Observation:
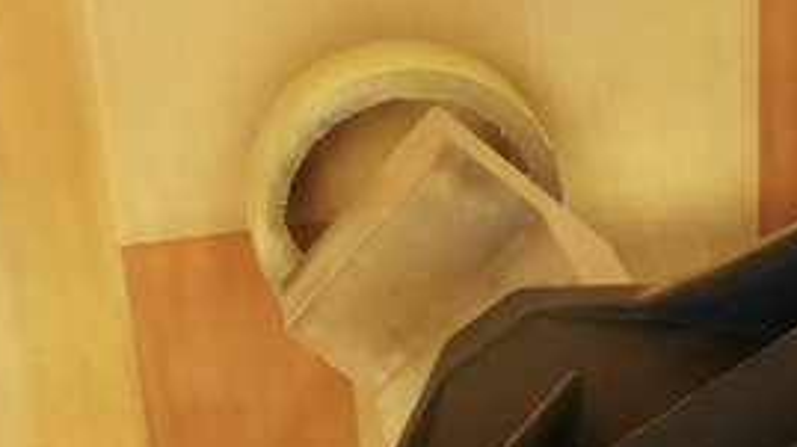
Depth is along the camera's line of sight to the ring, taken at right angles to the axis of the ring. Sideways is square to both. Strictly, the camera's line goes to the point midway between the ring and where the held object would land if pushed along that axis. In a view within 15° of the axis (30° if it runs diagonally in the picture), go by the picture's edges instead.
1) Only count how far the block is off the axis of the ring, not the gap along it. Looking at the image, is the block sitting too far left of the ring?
No
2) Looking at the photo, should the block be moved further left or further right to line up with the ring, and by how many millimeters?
Further left, 2.0 mm
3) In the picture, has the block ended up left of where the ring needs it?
No
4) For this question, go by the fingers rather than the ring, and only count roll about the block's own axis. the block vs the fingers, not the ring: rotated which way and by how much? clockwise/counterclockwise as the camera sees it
counterclockwise, 3°
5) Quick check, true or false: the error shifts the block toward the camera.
False
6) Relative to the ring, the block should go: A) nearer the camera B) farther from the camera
A
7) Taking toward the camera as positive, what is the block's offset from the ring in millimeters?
-2.2 mm
